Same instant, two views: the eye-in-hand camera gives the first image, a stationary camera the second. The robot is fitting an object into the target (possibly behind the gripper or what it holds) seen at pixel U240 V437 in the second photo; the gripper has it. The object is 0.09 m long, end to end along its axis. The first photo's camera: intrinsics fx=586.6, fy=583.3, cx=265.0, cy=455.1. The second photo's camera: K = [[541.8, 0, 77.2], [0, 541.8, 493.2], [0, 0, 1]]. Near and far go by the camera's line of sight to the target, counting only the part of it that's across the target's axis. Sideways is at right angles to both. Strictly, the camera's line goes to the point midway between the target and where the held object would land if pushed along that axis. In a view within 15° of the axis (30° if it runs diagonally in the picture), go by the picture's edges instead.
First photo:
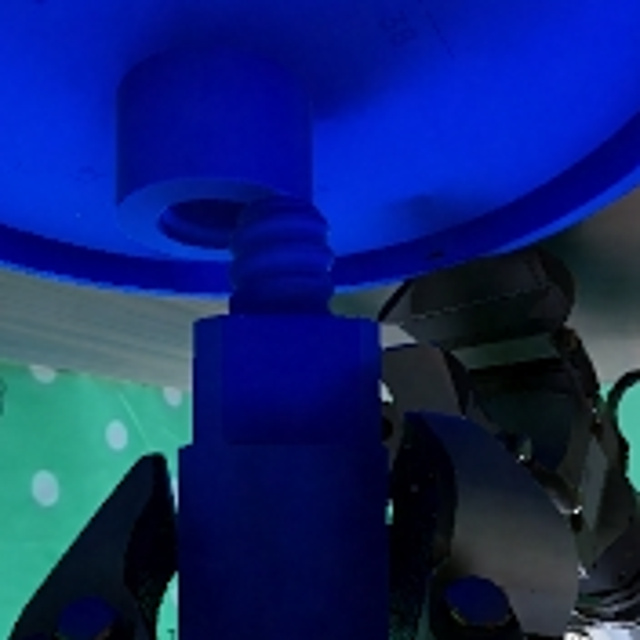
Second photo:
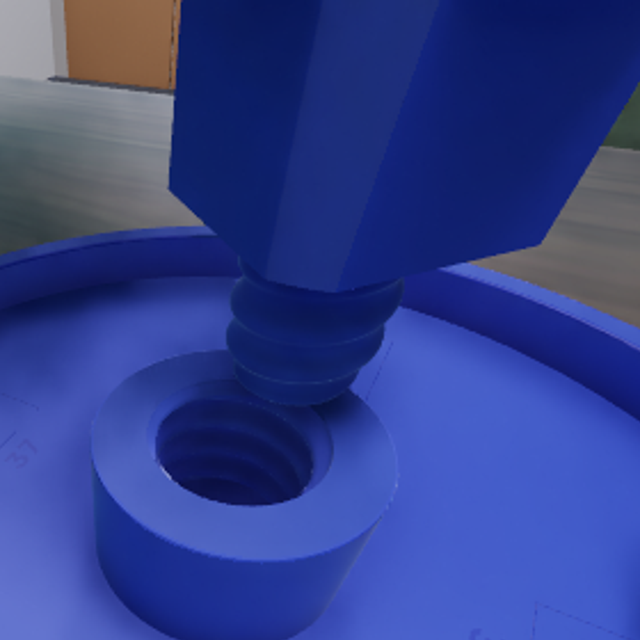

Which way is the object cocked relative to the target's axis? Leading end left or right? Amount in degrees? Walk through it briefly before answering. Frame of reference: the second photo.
Leading end at [288, 375]
30 mm back along its center line: [351, 169]
If it were straight, that would be at [348, 168]
The difference has a component of 3.1 px right
At about 9.09 px/mm, that's 3.1 / 9.09 = 0.3 mm
Its rear end leans asin(0.3 / 30) = 1° that way, so its leading end points left
Answer: Left, 1 degree

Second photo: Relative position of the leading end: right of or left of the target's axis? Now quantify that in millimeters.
Right, 4.6 mm

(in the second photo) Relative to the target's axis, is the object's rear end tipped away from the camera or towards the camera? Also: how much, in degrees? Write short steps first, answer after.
Leading end at [288, 375]
30 mm back along its center line: [351, 169]
If it were straight, that would be at [348, 168]
The difference has a component of 0.4 px towards the camera
At about 3.23 px/mm, that's 0.4 / 3.23 = 0.1 mm
Its rear end leans asin(0.1 / 30) = 0° that way
Answer: 0 degrees

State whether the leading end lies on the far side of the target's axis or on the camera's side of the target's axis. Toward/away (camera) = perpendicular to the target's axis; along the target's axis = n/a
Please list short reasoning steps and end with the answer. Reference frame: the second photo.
The second photo: leading end at [288, 375], target at [240, 437]
The first photo: leading end at [280, 213], target at [216, 227]
Let g be the gap along the axis, d the offset away from the second photo's camera, and s the offset to the right in the second photo
s ≈ 4.6 mm
In the second photo it looks 11.1 mm out along the axis: 0.73 g + 0.68 d - 0.03 s = 11.1
In the first photo it looks -3.1 mm out along the axis: 0.92 g - 0.31 d + 0.24 s = -3.1
Solving: g = 0.7 mm, d = 15.7 mm
Answer: Far side
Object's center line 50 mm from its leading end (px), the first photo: [281, 451]
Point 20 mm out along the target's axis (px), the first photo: [216, 315]
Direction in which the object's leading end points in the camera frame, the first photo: [0.00, -1.00, 0.02]
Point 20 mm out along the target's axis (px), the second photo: [268, 314]
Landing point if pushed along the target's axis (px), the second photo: [287, 378]
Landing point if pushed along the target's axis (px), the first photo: [280, 210]

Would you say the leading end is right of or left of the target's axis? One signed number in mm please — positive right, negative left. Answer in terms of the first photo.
13.8

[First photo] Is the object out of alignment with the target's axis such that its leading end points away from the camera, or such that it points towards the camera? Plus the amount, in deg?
Towards, 1 degree
